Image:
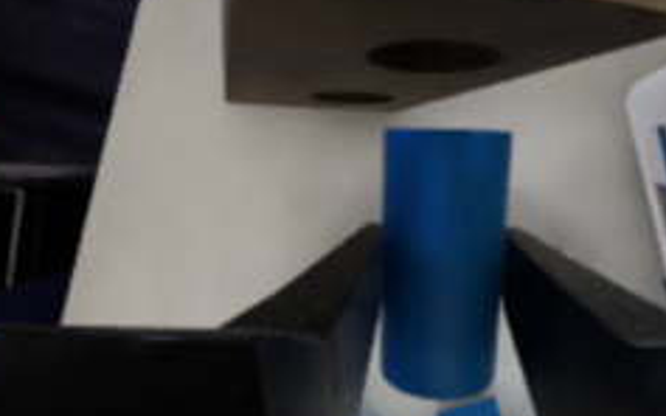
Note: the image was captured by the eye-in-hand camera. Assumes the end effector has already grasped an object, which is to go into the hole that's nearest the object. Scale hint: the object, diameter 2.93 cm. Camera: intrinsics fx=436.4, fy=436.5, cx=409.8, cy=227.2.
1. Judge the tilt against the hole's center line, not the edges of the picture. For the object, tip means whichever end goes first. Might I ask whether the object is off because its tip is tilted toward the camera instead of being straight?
Yes
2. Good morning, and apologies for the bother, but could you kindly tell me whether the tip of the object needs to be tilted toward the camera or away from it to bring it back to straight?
Away
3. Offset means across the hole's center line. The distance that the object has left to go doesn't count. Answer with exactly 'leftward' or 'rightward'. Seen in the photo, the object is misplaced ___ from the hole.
rightward
